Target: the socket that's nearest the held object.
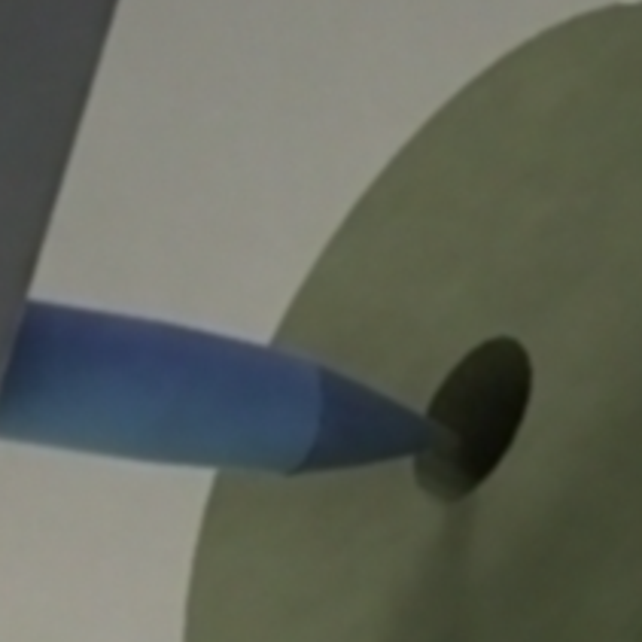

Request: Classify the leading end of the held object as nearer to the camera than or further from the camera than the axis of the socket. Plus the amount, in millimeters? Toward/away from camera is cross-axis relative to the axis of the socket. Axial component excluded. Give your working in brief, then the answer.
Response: Leading end at [458, 440], socket at [472, 420]
Gap along the axis ≈ 1.4 mm
Pushed straight in, it lands at [480, 452]
Its miss has a component of 23.1 px nearer to the camera
Scale that way ≈ 10.09 px/mm
Offset = 23.1 / 10.09 = 2.3 mm
=> Nearer, 2.3 mm
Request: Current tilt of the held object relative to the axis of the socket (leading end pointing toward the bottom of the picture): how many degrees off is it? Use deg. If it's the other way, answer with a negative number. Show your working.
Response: Leading end at [458, 440]
20 mm back along its center line: [92, 384]
If it were straight, that would be at [131, 263]
The difference has a component of 125.5 px toward the bottom of the picture
At about 21.28 px/mm, that's 125.5 / 21.28 = 5.9 mm
Its tail end leans asin(5.9 / 20) = 17° that way, so its leading end points toward the top of the picture
=> -17
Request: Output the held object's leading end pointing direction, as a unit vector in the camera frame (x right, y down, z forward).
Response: [0.88, 0.12, 0.46]
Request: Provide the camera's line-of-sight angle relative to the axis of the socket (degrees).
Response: 61 degrees
